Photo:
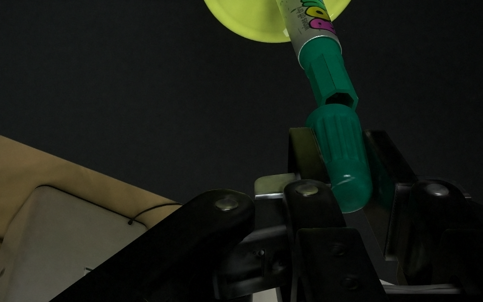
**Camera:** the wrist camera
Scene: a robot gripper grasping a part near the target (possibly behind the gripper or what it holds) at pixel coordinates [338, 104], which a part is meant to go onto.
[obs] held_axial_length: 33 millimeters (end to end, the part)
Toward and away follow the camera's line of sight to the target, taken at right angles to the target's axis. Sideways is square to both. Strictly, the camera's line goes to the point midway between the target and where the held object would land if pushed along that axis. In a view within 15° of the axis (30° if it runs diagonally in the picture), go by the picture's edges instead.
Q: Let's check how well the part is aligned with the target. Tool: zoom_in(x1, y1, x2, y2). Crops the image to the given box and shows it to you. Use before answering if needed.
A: zoom_in(270, 70, 440, 240)
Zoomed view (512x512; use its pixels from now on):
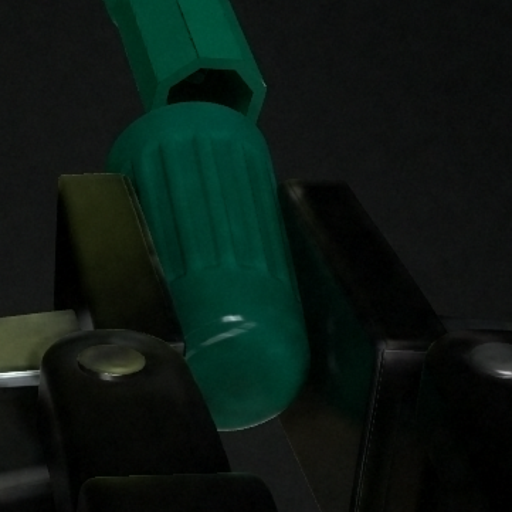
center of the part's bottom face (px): [185, 168]
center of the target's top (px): [207, 105]
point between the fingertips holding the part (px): [187, 274]
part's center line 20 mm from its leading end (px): [211, 292]
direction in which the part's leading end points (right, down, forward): [0.00, -0.62, 0.78]
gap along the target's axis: 9.5 mm
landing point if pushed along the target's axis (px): [166, 115]
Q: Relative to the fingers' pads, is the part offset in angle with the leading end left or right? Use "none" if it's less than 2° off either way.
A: none
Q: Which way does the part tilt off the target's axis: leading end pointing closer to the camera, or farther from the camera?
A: farther
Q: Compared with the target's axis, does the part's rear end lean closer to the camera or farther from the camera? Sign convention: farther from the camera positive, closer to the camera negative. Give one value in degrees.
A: -4
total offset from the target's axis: 4.5 mm
